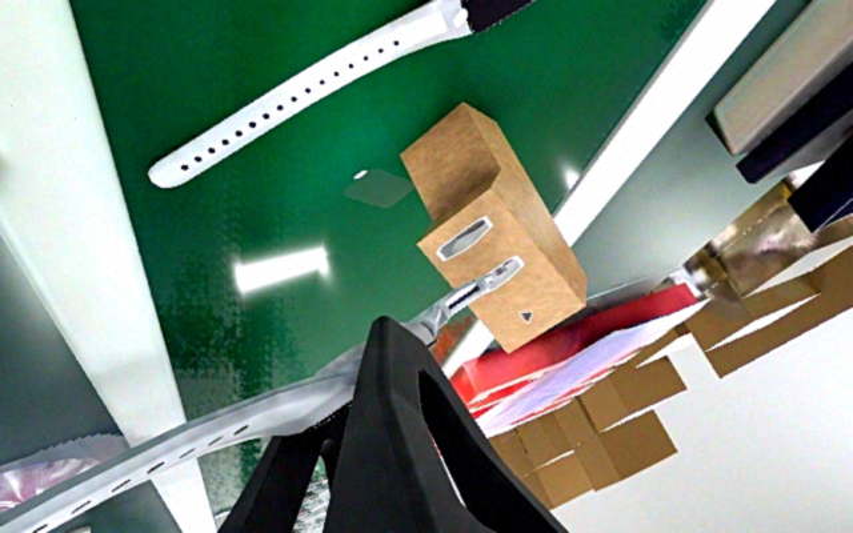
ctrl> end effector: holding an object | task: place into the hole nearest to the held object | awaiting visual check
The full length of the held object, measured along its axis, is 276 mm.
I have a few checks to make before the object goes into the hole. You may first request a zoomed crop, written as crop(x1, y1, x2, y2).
crop(380, 230, 600, 450)
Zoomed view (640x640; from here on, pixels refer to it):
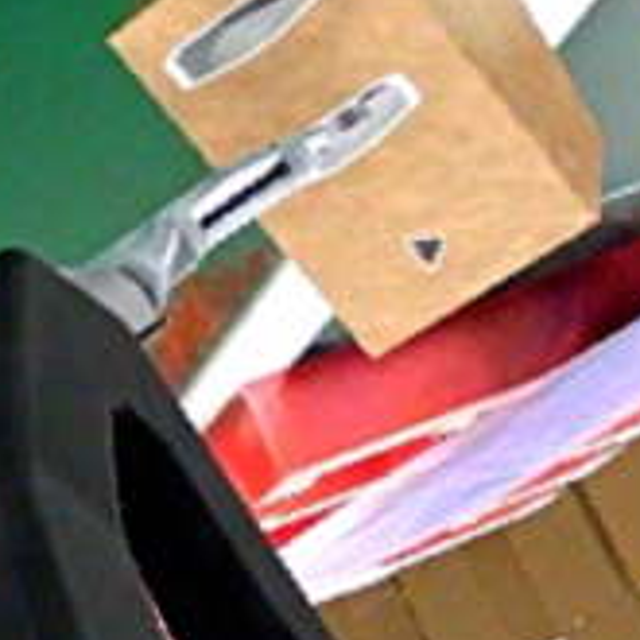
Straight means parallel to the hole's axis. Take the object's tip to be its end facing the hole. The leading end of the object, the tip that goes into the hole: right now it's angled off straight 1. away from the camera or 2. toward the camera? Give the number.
1
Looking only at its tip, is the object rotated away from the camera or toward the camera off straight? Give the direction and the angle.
Away from the camera, 12°
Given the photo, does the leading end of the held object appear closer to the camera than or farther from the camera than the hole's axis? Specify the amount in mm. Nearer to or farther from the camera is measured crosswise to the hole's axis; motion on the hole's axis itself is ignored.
Closer, 1.4 mm
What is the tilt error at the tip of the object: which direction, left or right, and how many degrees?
Right, 9°
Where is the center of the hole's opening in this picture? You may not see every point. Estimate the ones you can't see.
(338, 139)
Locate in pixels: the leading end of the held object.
(311, 150)
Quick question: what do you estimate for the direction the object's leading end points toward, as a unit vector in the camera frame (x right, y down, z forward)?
[0.32, -0.12, 0.94]
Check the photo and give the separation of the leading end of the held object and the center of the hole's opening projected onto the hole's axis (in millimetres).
9.9 mm
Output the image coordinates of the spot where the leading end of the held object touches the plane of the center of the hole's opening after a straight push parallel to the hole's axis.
(322, 123)
